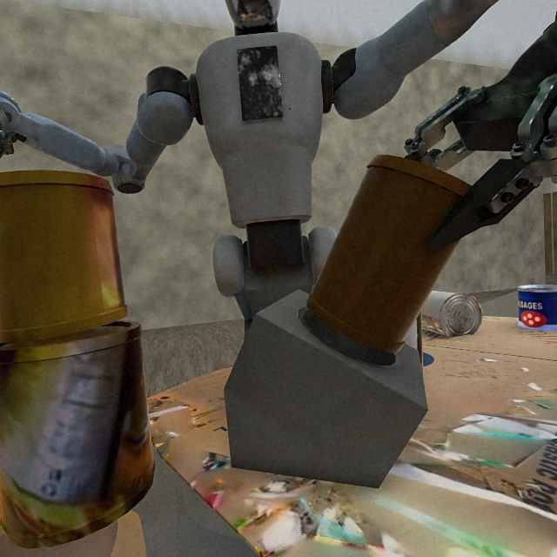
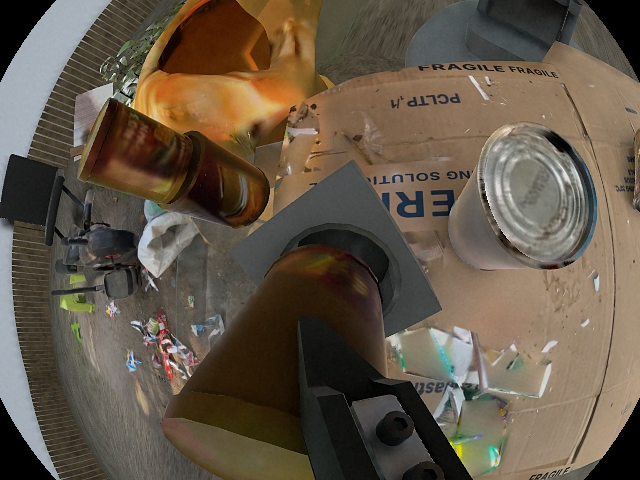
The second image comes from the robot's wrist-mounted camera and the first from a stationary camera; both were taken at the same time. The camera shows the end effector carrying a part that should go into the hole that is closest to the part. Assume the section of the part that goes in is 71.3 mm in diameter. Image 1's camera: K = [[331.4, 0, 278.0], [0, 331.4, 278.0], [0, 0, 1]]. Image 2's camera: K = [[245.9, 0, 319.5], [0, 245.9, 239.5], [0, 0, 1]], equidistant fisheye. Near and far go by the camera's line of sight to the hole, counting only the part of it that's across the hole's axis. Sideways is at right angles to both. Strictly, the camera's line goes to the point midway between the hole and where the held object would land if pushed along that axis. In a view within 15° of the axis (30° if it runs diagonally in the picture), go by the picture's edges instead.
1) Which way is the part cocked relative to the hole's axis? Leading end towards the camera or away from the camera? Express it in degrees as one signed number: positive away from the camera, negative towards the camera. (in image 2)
1
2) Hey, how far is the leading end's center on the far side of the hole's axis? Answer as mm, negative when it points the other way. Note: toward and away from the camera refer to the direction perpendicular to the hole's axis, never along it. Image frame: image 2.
5.6
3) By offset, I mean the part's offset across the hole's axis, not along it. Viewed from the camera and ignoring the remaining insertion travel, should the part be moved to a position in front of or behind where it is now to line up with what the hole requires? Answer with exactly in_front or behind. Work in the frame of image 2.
in_front
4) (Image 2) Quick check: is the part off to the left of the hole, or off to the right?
It's off to the left.
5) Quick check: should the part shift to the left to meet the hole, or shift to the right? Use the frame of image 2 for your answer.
It should shift to the right.
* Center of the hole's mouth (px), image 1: (348, 334)
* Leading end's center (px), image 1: (351, 324)
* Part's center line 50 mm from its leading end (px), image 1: (384, 259)
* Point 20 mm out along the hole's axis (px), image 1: (360, 310)
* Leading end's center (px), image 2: (322, 298)
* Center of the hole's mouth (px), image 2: (337, 284)
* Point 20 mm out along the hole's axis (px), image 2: (334, 302)
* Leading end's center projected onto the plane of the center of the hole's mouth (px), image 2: (324, 289)
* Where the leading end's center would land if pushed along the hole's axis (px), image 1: (345, 337)
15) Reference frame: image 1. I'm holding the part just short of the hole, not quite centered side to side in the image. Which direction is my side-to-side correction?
Rightward.
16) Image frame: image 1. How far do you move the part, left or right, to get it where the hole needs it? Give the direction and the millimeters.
1.5 mm right
